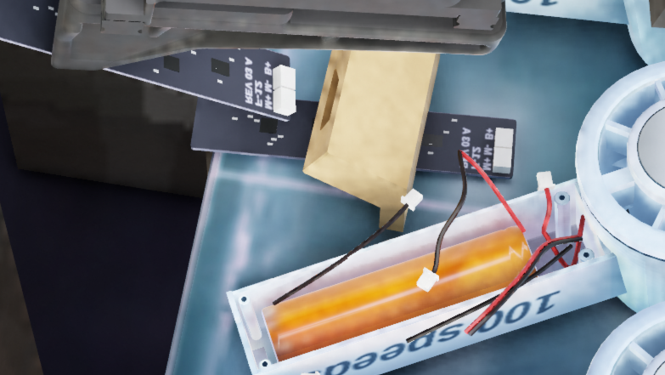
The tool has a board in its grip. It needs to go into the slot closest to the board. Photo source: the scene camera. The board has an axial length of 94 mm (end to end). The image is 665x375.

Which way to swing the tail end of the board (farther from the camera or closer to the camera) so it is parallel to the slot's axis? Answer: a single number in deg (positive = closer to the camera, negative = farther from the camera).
-17
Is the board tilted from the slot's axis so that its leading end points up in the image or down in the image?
up
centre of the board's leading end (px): (293, 86)
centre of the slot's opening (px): (331, 96)
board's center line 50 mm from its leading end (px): (143, 41)
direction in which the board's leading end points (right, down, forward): [0.81, 0.22, 0.54]
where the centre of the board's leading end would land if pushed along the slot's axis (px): (328, 103)
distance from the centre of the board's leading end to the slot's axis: 2.0 mm
